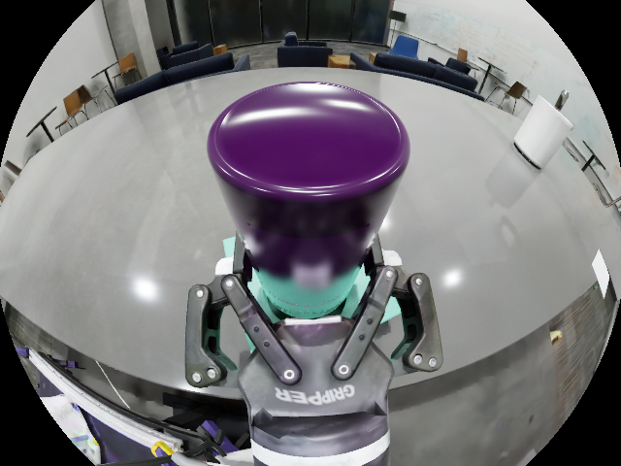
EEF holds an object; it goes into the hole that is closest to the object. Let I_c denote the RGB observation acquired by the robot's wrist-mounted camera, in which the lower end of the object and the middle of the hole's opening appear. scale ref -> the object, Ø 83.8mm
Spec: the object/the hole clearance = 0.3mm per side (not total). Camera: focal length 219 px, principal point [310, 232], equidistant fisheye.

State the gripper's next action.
Swing the object's rear end 3° away from the viewer, pivoting on its bottom. Shift the object 0.8 mm to the right and 7.9 mm toward the viewer. Then slide it straight in.
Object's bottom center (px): [306, 274]
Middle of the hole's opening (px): [307, 283]
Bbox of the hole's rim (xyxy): [262, 244, 351, 328]
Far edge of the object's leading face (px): [308, 234]
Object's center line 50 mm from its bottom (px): [307, 253]
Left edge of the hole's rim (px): [262, 281]

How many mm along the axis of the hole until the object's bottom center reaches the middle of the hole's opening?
Hard to tell from this far: probably 0 to 20 mm. A closer look would help.
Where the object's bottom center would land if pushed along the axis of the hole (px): [306, 276]
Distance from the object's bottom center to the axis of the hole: 8.0 mm
